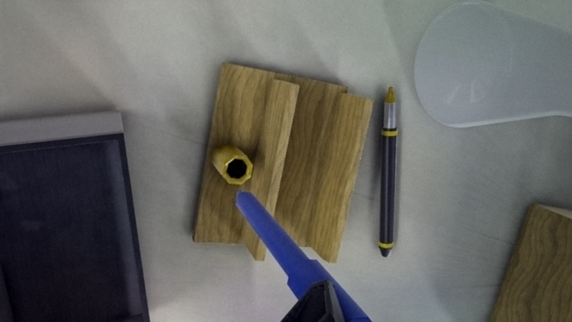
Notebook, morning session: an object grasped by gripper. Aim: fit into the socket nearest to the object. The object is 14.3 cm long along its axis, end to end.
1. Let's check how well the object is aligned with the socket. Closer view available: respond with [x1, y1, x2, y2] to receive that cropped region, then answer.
[180, 160, 280, 260]
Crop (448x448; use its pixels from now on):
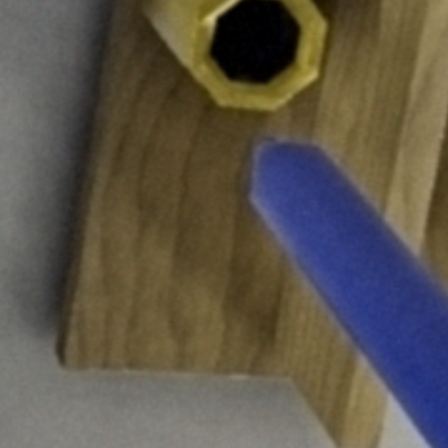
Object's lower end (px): [264, 146]
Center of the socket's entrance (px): [258, 42]
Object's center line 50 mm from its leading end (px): [385, 298]
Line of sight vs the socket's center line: 21.6°
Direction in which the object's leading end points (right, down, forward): [-0.33, -0.24, 0.91]
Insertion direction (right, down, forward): [-0.35, -0.25, 0.90]
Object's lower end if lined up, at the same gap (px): [277, 63]
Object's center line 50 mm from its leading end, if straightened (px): [393, 301]
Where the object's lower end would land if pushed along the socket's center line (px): [245, 123]
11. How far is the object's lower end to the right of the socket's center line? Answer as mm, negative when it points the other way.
-2.0
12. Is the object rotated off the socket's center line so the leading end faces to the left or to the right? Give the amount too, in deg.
Right, 0.9°
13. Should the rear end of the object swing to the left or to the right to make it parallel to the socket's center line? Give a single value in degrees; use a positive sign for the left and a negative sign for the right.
-0.9
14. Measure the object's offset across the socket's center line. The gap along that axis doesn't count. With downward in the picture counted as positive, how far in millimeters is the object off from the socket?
+10.3 mm
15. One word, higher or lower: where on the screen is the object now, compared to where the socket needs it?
lower
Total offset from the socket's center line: 10.5 mm
